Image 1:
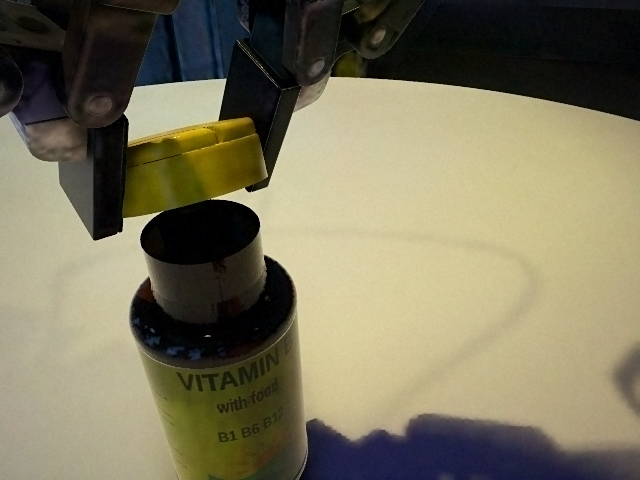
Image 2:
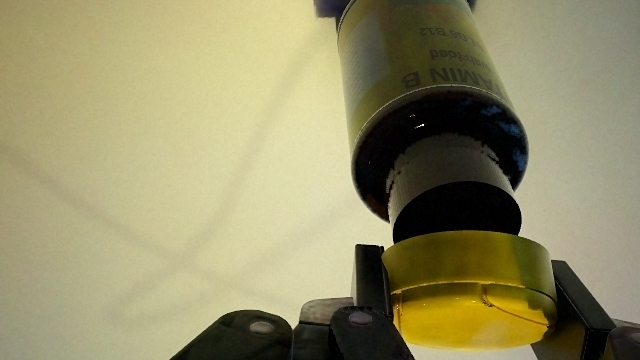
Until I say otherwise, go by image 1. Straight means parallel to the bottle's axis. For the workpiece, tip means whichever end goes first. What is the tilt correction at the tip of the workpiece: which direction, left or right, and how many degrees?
Left, 6°
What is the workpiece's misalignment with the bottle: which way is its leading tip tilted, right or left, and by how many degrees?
Right, 6 degrees
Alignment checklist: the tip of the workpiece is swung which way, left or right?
right
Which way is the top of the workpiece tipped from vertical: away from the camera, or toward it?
away
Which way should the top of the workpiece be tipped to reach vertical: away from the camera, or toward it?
toward
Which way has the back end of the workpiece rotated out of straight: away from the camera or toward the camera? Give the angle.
Away from the camera, 23°
